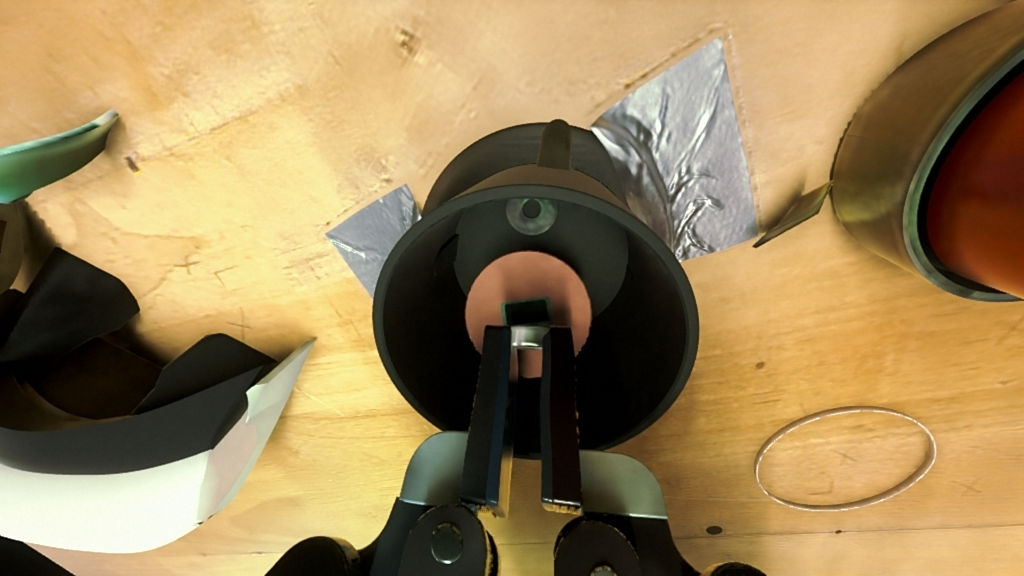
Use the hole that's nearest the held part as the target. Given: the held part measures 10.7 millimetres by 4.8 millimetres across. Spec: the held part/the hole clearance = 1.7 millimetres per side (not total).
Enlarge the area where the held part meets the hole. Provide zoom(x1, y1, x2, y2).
zoom(470, 270, 610, 410)
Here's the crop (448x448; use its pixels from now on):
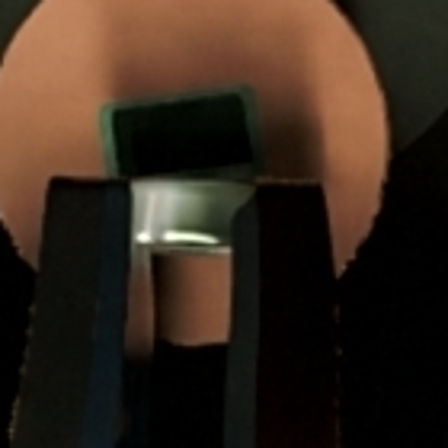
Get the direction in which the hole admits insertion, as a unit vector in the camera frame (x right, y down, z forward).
[0.15, 0.04, 0.99]
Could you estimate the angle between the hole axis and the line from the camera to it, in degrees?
6
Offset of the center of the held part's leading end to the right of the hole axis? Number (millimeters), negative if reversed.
+2.8
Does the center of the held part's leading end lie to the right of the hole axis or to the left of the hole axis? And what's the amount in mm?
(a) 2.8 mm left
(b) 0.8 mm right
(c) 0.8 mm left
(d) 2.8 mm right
d
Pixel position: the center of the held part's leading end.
x=203, y=231
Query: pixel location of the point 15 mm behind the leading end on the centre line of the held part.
x=197, y=221
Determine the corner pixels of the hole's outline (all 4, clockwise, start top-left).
x=108, y=110, x=242, y=91, x=254, y=170, x=119, y=187
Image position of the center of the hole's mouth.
x=180, y=139
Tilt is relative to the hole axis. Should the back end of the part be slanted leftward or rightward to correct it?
It should be slanted leftward.
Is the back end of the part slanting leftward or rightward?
It slants rightward.
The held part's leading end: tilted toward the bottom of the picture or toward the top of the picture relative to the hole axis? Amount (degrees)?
11 deg down
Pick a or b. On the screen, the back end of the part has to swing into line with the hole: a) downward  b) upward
a
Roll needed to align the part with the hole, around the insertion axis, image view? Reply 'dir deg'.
ccw 10
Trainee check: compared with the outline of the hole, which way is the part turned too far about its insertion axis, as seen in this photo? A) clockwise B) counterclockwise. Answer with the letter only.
A
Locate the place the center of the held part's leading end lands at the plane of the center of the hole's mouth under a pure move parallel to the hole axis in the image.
x=208, y=224
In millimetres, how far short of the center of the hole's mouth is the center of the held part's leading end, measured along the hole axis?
Hard to tell when looking along the axis: about 0 to 9 mm. A look from the side would help.
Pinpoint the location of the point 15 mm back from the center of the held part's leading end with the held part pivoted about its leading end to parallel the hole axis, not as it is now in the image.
x=188, y=256
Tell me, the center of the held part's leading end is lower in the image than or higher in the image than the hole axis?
Lower
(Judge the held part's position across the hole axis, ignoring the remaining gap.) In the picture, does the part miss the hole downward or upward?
It misses downward in the picture.
